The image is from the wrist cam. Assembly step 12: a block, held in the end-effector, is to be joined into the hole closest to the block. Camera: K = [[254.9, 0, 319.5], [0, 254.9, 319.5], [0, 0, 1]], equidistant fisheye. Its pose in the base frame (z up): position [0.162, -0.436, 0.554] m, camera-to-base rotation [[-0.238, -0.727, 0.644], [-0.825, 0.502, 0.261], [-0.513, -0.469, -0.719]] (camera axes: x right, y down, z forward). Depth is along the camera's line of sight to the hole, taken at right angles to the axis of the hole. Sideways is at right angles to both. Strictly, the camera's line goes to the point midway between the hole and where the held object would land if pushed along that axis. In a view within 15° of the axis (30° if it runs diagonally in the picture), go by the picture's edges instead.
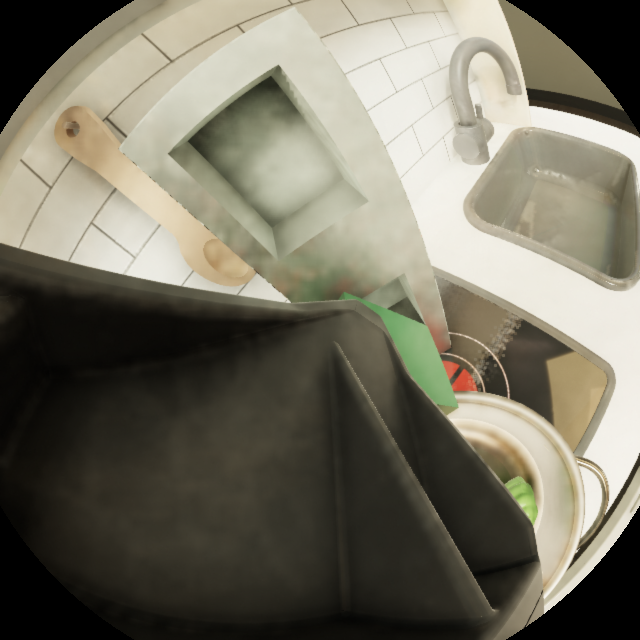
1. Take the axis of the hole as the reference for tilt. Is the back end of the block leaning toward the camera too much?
Yes
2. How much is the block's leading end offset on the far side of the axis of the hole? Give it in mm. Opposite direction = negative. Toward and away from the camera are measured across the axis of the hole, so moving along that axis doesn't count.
-10.3
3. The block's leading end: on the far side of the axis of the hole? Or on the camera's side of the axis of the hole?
Camera's side
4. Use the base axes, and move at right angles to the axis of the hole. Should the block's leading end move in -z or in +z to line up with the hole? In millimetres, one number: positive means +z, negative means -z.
-11.0
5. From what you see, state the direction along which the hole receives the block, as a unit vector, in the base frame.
[1.00, 0.00, 0.00]
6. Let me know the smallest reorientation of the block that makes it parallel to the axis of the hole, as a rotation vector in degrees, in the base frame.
[0, -11, 8]
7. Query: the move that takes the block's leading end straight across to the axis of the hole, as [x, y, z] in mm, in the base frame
[0.0, -7.3, -11.0]
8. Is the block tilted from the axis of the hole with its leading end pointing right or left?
Right
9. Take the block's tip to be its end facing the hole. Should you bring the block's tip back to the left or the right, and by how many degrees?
The left, 9°
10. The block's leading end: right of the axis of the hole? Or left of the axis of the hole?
Left
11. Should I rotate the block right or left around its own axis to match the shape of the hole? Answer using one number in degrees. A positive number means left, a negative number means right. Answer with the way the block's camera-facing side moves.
-32
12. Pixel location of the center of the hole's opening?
(386, 321)
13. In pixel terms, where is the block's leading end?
(370, 333)
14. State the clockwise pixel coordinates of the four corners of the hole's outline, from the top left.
(333, 316), (404, 272), (426, 326), (373, 356)
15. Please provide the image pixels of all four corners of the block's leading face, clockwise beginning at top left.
(343, 291), (427, 325), (388, 364), (310, 341)
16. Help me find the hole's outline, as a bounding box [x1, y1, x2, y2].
[333, 272, 426, 356]
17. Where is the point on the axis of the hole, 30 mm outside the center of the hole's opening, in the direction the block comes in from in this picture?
(416, 380)
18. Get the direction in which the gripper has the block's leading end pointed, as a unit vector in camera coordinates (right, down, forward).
[-0.03, -0.69, 0.73]
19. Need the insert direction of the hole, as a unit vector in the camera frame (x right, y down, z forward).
[-0.24, -0.73, 0.64]
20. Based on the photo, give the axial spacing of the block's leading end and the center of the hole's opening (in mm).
8.3
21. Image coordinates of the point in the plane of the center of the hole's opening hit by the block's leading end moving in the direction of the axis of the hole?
(362, 318)
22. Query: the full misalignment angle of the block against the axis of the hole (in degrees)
13
